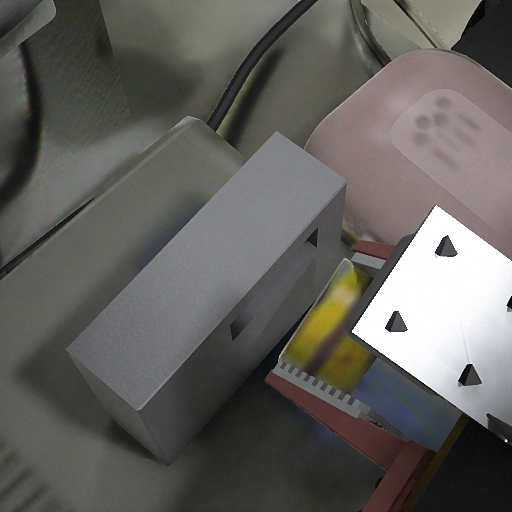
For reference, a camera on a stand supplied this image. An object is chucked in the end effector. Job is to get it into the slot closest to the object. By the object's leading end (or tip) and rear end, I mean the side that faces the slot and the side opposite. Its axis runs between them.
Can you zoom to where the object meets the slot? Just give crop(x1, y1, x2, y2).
crop(190, 170, 430, 410)
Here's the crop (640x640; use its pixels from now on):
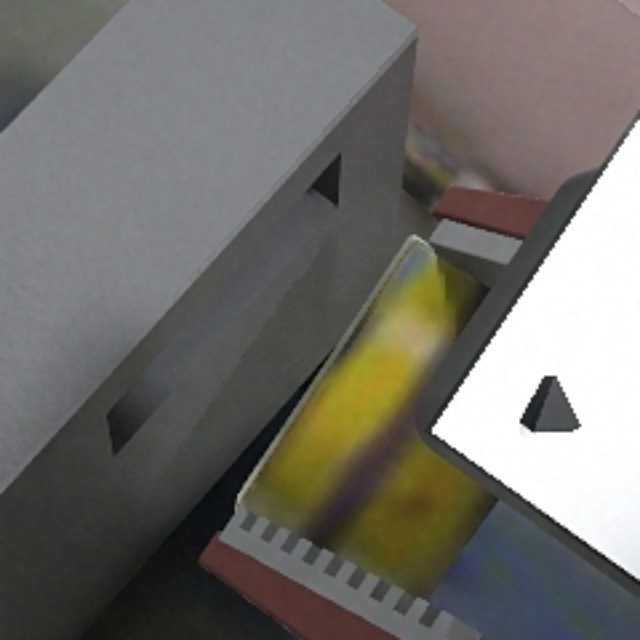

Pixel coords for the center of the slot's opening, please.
(227, 304)

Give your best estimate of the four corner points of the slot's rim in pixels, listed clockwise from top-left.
(341, 151), (338, 207), (113, 457), (105, 411)

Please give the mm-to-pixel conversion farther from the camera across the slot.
2.4

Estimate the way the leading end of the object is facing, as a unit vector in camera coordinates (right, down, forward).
[-0.84, -0.55, 0.01]

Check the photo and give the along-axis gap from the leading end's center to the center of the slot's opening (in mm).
12.8 mm

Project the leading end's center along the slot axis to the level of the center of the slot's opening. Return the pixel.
(229, 301)

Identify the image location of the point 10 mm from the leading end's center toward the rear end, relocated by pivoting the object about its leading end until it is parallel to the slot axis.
(397, 429)

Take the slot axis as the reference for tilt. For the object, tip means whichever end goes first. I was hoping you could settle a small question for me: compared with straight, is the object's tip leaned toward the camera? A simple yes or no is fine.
Yes

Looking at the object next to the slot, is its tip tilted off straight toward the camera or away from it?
Its tip is tilted off toward the camera.

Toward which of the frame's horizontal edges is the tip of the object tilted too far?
Toward the bottom edge

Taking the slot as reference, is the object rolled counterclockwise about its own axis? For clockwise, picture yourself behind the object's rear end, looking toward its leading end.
Yes

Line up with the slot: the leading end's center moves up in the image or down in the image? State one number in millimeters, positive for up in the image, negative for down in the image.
-0.4
